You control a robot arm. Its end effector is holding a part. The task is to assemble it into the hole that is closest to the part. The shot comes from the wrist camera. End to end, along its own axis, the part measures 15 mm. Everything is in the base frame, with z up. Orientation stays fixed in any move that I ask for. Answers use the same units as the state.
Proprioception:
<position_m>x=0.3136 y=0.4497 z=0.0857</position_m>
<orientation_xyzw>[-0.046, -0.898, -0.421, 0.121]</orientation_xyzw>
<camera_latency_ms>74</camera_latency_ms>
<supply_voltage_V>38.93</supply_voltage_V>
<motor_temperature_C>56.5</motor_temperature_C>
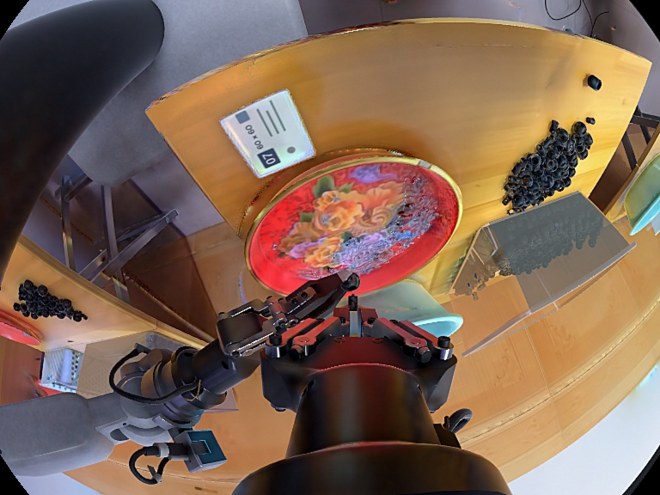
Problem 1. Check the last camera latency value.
74 ms
